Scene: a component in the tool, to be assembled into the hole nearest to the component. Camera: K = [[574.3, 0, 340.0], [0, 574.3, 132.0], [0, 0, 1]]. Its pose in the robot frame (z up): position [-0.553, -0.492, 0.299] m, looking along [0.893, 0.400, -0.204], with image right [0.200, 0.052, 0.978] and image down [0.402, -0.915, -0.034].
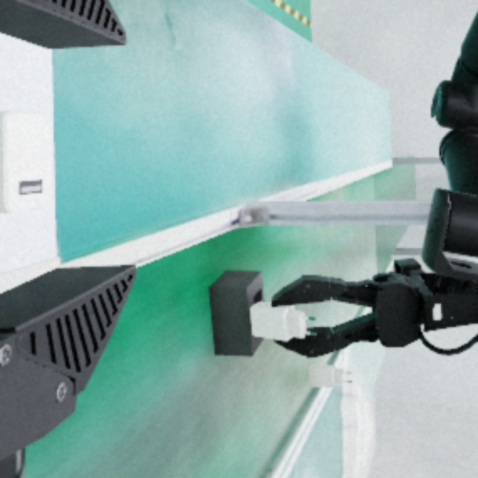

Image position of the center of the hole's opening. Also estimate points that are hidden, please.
(258, 308)
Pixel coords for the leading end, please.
(256, 318)
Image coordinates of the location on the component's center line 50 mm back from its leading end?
(289, 322)
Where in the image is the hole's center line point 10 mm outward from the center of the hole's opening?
(265, 308)
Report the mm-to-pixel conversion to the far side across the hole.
0.3
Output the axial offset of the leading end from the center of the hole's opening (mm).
8.2 mm
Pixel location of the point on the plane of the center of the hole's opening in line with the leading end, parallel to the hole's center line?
(250, 318)
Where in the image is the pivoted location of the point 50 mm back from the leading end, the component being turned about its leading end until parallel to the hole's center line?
(294, 319)
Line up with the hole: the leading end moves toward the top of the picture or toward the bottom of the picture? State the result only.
Up
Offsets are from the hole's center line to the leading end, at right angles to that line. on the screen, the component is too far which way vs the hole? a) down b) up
a
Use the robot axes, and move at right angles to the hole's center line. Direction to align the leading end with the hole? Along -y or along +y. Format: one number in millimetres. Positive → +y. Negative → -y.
15.9
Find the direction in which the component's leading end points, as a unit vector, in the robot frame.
[0.27, 0.11, -0.96]
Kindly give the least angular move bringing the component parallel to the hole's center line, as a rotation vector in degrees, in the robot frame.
[-6, 16, 0]
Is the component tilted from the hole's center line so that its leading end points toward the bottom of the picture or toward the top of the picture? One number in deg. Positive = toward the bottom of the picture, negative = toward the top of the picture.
-4
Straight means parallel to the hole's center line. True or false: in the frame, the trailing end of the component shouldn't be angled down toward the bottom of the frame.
True
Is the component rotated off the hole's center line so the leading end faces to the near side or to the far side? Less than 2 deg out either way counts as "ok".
Far side
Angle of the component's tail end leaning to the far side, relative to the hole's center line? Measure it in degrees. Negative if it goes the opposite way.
-16
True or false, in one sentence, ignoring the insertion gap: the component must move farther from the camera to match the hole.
True, it must move farther from the camera.
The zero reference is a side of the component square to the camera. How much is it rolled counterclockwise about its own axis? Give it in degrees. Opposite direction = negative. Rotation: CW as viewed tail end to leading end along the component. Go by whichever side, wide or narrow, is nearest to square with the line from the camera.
25
